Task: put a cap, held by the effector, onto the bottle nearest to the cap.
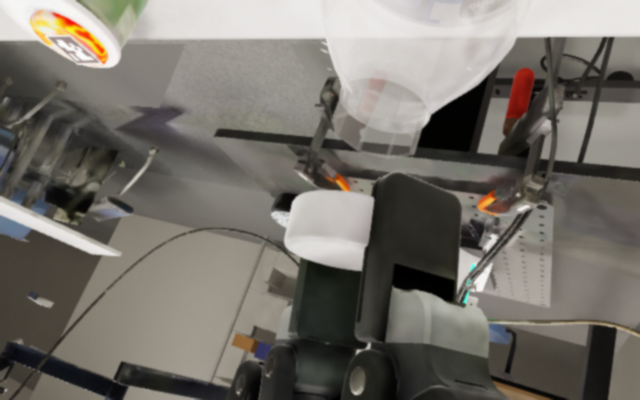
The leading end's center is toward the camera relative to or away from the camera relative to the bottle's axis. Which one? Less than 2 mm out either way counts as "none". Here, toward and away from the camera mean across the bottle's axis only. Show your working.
Leading end at [349, 211], bottle at [374, 135]
Gap along the axis ≈ 21.1 mm
Pushed straight on, it lands at [373, 140]
Its miss has a component of 4.9 px away from the camera
Scale that way ≈ 1.77 px/mm
Offset = 4.9 / 1.77 = 2.8 mm
Final answer: Away

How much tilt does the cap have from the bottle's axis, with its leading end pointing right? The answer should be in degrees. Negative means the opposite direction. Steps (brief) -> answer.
Leading end at [349, 211]
10 mm back along its center line: [343, 249]
If it were straight, that would be at [337, 247]
The difference has a component of 5.9 px right
At about 4.05 px/mm, that's 5.9 / 4.05 = 1.5 mm
Its back end leans asin(1.5 / 10) = 9° that way, so its leading end points left
Final answer: -9

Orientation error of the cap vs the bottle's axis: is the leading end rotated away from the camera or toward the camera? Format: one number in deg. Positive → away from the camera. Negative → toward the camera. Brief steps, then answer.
Leading end at [349, 211]
10 mm back along its center line: [343, 249]
If it were straight, that would be at [337, 247]
The difference has a component of 0.1 px toward the camera
At about 0.97 px/mm, that's 0.1 / 0.97 = 0.1 mm
Its back end leans asin(0.1 / 10) = 1° that way, so its leading end points away from the camera
Final answer: 1

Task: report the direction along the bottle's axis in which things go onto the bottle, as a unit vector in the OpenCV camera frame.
[0.32, -0.89, 0.32]

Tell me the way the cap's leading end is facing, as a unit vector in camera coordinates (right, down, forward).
[0.18, -0.92, 0.33]

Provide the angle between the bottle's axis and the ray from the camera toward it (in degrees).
62°

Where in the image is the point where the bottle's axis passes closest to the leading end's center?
[350, 207]

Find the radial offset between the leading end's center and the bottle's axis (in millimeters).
2.8 mm
